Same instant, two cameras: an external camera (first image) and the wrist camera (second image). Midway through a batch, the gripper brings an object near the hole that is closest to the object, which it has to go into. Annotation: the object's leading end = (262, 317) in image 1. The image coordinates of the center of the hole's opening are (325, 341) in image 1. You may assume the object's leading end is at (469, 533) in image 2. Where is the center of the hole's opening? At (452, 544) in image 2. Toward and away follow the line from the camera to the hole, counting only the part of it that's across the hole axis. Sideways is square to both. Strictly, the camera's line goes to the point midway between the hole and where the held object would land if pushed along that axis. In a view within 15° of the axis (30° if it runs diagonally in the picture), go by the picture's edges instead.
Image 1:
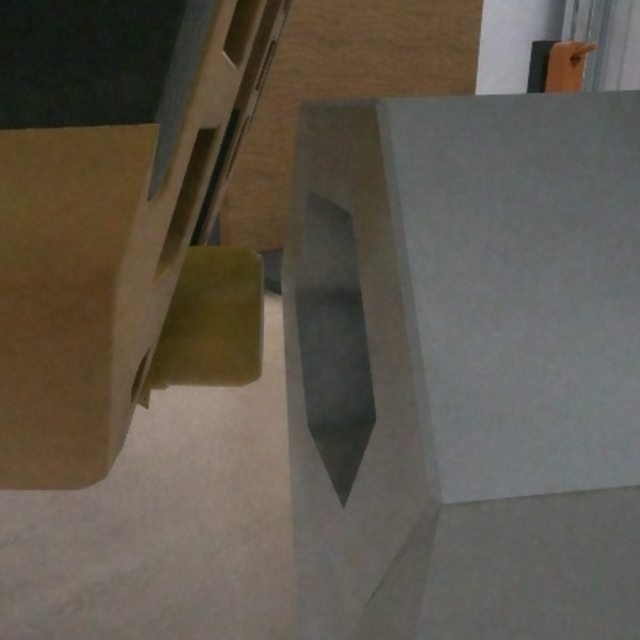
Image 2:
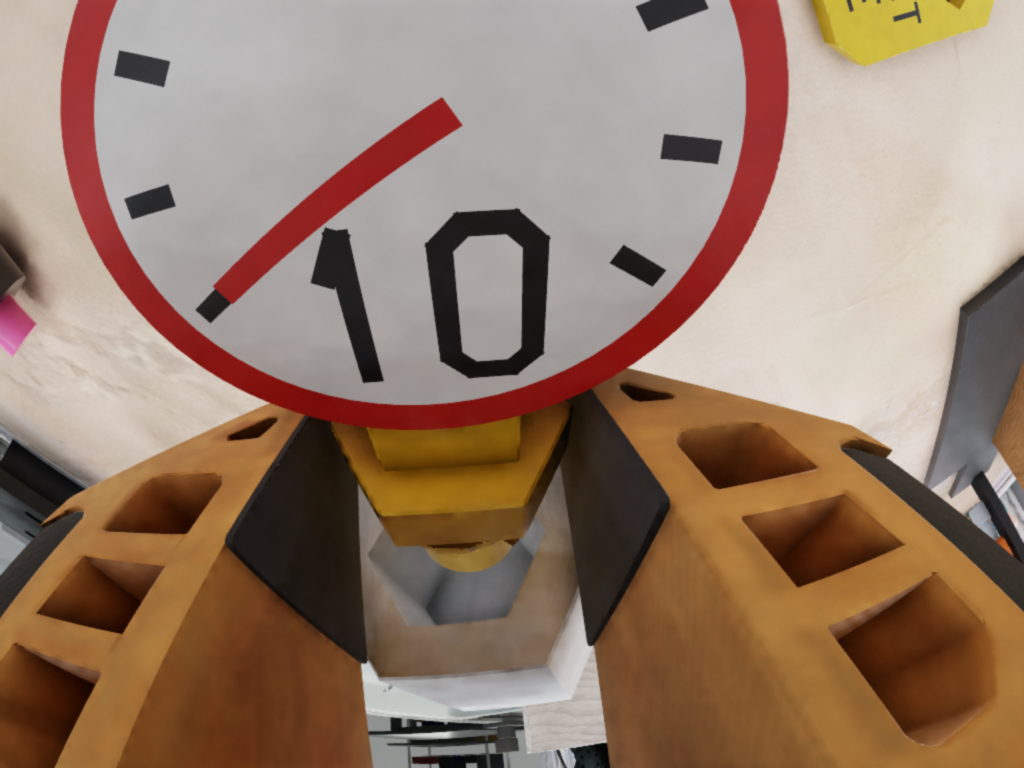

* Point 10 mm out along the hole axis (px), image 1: (227, 348)
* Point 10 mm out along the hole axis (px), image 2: (434, 517)
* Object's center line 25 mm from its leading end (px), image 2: (452, 437)
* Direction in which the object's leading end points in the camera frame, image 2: [0.00, 0.70, 0.71]
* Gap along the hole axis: 6 mm
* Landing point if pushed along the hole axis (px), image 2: (477, 548)
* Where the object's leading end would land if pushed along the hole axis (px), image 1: (315, 313)
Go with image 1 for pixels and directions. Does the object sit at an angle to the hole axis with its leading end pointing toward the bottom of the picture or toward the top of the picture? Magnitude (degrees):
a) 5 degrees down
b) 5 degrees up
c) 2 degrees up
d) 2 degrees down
a
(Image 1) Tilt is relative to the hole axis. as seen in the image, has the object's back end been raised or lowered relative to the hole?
it's been raised.
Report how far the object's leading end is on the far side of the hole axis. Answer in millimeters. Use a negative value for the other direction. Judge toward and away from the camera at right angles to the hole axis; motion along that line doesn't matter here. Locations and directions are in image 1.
4
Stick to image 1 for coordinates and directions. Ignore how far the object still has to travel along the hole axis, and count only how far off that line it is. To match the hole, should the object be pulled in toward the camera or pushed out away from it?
Pulled in
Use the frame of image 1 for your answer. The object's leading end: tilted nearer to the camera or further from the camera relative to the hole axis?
Nearer
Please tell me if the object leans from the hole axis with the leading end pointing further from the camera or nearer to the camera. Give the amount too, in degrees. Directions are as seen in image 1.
9 degrees nearer
